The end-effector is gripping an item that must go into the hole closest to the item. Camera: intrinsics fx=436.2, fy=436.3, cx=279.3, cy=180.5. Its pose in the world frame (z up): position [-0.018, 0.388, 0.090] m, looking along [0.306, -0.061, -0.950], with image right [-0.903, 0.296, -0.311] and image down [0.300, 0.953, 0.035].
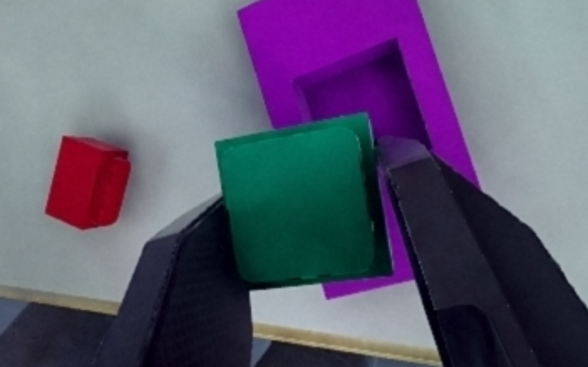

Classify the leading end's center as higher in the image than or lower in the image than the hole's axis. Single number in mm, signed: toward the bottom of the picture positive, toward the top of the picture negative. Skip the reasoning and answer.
23
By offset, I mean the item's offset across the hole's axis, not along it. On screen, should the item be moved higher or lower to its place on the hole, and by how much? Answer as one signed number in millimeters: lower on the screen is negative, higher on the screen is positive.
+23 mm
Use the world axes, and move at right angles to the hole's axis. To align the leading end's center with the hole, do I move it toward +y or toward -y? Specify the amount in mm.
-y, 20 mm
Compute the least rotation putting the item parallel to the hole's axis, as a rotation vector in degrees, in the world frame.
[0, 5, 0]
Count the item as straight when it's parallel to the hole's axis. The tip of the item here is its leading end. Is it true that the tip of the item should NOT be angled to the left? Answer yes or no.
yes
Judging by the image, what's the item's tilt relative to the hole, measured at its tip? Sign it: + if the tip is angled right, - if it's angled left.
-4°
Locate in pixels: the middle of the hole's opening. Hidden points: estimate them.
[358, 112]
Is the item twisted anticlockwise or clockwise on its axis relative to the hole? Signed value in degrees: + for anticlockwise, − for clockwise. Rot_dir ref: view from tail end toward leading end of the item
-8
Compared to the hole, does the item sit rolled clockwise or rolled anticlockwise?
Clockwise
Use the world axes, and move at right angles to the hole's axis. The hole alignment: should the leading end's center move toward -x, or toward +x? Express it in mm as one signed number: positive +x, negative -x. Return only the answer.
-14
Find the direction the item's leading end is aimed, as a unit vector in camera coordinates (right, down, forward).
[0.24, -0.01, 0.97]
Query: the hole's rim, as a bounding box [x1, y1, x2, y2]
[290, 36, 434, 183]
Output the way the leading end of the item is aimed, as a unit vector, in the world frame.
[0.08, 0.00, -1.00]
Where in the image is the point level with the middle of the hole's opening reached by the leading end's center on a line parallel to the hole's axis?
[334, 193]
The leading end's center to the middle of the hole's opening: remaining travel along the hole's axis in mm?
Hard to tell when looking along the axis: about 15 to 29 mm. A look from the side would settle it.
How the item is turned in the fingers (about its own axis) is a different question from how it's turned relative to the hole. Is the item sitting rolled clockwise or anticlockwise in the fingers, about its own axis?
Clockwise
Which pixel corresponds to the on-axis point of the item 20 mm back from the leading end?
[298, 206]
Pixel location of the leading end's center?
[314, 200]
